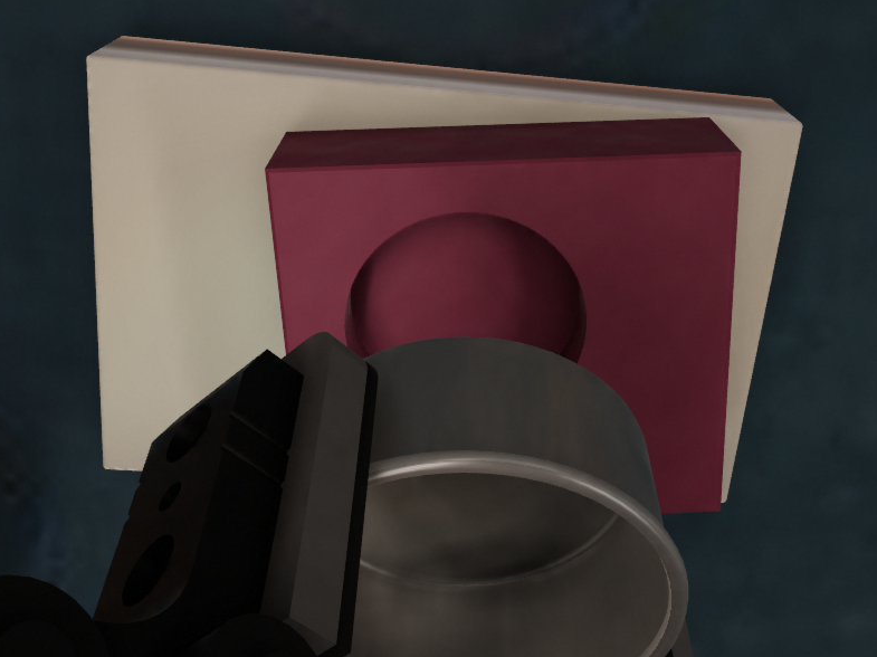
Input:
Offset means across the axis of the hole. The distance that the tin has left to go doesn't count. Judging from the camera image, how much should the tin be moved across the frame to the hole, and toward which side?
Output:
0.6 mm toward the right
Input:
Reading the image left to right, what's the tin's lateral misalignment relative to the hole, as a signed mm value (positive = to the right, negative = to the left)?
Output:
-0.6 mm
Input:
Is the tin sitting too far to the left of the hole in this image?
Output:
Yes
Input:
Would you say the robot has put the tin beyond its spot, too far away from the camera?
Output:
No
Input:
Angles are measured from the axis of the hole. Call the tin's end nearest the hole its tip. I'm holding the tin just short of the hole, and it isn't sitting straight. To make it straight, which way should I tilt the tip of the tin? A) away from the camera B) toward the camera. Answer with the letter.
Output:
A
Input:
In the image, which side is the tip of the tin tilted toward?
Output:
Right
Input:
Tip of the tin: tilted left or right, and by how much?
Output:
Right by 2°
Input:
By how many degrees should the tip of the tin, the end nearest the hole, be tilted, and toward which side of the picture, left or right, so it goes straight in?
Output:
2° to the left
